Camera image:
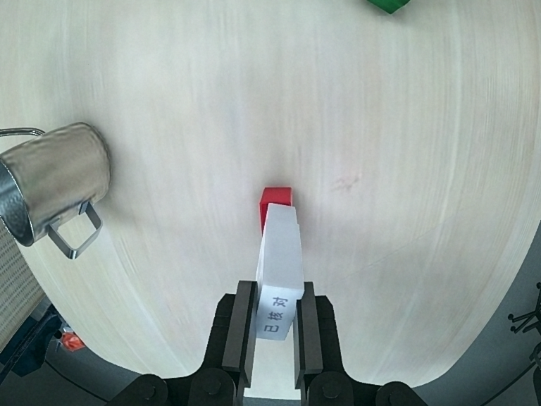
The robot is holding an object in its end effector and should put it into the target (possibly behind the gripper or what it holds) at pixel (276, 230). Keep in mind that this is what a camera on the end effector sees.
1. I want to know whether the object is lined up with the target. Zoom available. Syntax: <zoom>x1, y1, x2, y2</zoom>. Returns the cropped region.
<zoom>160, 130, 370, 340</zoom>
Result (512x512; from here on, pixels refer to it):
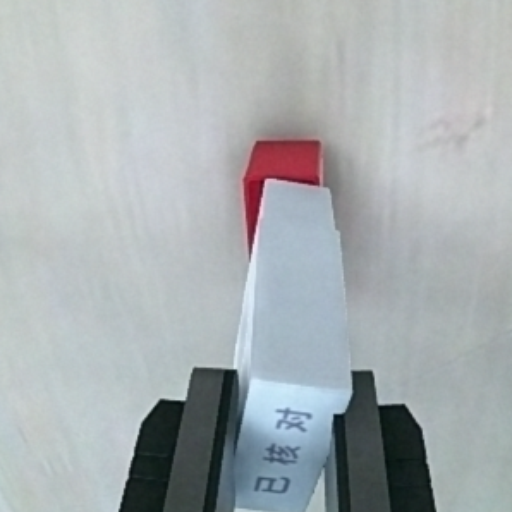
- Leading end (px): (284, 247)
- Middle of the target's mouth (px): (284, 245)
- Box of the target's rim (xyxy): [246, 178, 317, 303]
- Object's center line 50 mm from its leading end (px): (281, 402)
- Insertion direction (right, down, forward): [0.10, -0.43, 0.90]
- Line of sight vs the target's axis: 33 deg
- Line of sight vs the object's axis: 32 deg

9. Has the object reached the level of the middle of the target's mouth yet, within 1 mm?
Yes
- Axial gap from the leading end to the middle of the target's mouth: 0.9 mm
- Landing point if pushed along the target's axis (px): (285, 245)

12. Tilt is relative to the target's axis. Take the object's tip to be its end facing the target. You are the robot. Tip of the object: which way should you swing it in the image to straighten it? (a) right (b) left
a

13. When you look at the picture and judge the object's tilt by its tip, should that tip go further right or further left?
The tip should go further right.

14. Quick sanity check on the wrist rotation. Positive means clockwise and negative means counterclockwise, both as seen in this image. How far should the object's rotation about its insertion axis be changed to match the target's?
-12°

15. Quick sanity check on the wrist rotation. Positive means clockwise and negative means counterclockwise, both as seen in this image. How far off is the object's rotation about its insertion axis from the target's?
12°

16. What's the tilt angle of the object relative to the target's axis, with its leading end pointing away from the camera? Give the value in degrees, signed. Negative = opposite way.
+1

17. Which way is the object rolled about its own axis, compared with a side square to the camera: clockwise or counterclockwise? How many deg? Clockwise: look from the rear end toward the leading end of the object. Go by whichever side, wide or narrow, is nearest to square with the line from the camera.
Clockwise, 9 deg

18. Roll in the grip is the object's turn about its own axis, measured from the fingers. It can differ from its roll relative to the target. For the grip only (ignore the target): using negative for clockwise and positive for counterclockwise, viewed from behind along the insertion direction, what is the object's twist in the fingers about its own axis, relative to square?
-10°

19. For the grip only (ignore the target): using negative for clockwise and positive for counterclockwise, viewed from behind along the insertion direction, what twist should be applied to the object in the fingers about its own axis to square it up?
10°
